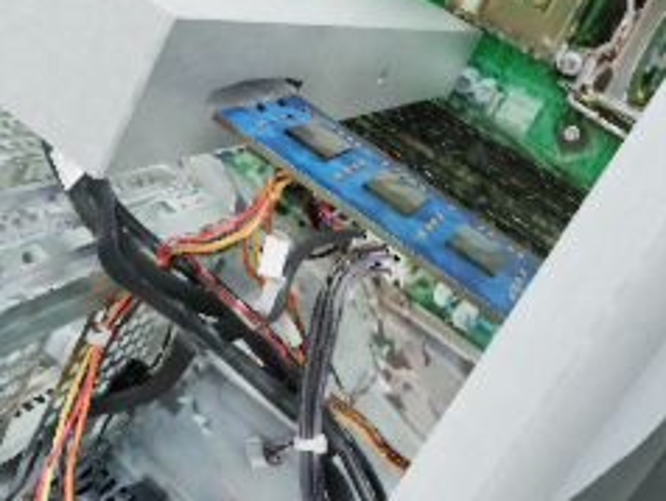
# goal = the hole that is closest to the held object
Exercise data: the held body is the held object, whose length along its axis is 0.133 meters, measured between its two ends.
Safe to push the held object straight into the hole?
Not yet. Tilt the held object's back end 2.8° nearer to the camera, pivoting on its leading end. Shift the held object 2.1 mm toward the top of the picture. Then slide it straight in.
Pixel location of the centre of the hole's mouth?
[259, 90]
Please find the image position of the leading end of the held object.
[259, 105]
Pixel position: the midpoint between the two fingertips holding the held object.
[616, 336]
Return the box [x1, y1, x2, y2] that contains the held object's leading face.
[211, 94, 297, 119]
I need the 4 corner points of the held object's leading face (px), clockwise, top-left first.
[215, 111], [297, 94], [294, 100], [211, 119]
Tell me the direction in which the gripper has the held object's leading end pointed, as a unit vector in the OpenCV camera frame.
[-0.81, -0.52, 0.27]
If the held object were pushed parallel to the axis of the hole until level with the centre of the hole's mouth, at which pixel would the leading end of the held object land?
[252, 100]
